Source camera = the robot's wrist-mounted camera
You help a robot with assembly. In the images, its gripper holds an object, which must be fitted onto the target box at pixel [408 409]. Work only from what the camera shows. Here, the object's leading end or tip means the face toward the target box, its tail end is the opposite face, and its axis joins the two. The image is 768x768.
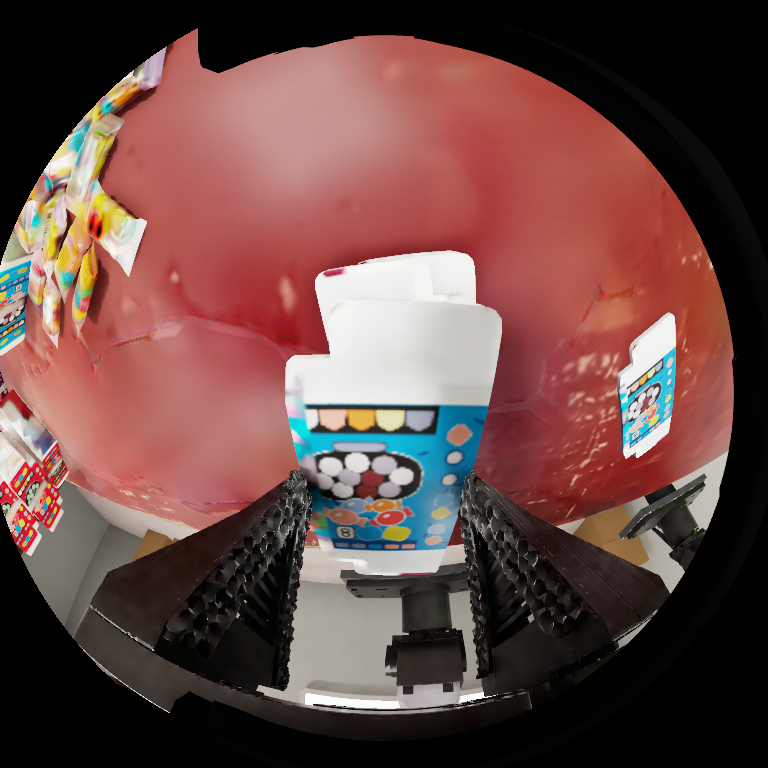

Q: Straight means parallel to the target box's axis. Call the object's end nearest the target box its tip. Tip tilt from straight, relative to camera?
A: 7° away from the camera.
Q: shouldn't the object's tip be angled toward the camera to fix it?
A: yes
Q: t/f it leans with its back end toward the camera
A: true
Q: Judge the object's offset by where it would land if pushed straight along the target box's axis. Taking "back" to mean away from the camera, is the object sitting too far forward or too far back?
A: too far back
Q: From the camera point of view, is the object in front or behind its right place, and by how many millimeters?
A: Behind, 5 mm
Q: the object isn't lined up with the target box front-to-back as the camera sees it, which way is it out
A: back, away from the camera
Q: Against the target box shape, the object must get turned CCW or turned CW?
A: CCW
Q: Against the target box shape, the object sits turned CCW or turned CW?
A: CW
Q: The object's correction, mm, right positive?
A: 11 mm
